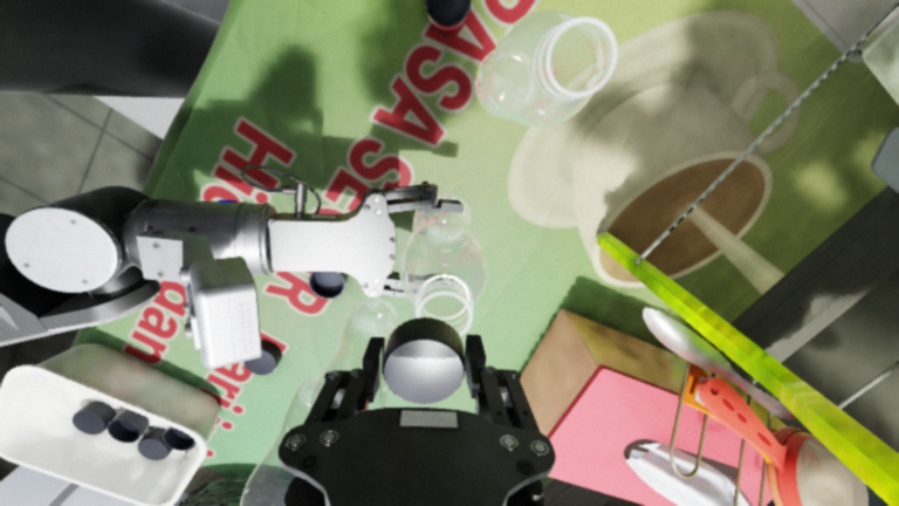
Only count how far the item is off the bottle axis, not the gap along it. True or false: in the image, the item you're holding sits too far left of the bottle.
True
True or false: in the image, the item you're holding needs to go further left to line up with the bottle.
False
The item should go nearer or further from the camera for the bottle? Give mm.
Nearer, 5.4 mm.
